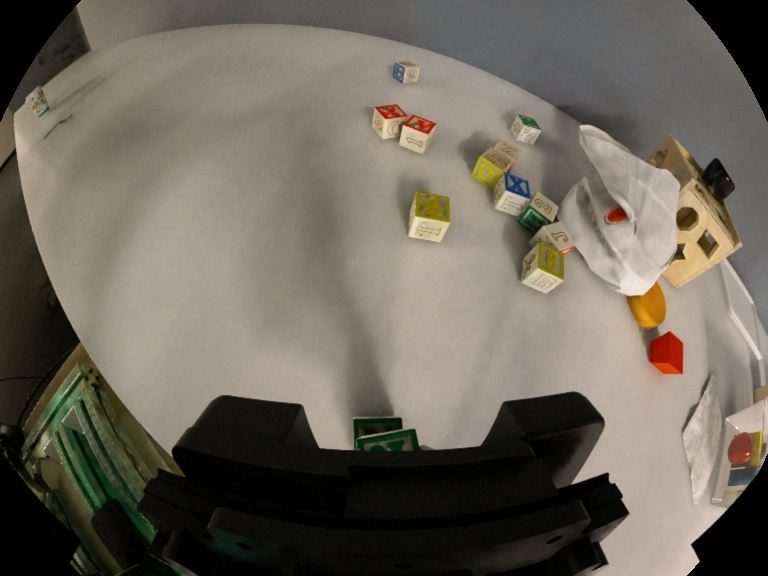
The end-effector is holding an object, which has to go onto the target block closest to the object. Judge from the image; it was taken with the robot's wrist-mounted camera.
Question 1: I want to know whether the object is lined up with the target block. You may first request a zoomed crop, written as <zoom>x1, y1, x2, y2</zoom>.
<zoom>300, 370, 450, 520</zoom>
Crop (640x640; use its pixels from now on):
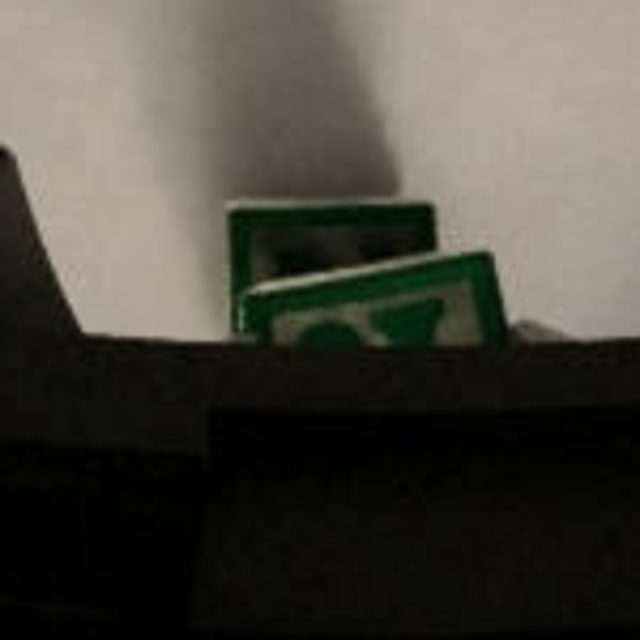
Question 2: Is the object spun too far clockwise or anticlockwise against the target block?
anticlockwise
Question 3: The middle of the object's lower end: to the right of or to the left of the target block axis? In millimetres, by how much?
6.6 mm right
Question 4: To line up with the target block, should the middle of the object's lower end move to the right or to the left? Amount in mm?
6.6 mm left
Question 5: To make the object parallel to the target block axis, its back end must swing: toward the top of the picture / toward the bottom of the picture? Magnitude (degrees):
Hard to tell from this view: probably between 12 deg up and 21 deg down. A closer look or another angle would help.
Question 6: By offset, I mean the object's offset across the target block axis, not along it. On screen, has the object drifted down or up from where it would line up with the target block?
Down
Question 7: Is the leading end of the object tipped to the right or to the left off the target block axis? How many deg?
Can't tell exactly from this view: somewhere between 15 deg left and 17 deg right. I'd look again from closer, or from another side.
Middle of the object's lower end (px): (386, 366)
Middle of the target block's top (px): (336, 307)
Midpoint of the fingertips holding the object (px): (386, 348)
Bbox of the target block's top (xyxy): [225, 200, 446, 410]
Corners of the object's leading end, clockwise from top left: (258, 283), (473, 243), (516, 443), (298, 484)
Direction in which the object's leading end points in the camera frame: [0.01, 0.45, 0.89]
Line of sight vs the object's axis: 7 deg
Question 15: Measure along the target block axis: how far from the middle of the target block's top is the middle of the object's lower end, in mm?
Can't tell exactly when looking along the axis: about 0 to 6 mm. A look from the side would settle it.
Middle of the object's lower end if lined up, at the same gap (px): (338, 309)
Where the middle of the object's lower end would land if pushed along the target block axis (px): (383, 363)
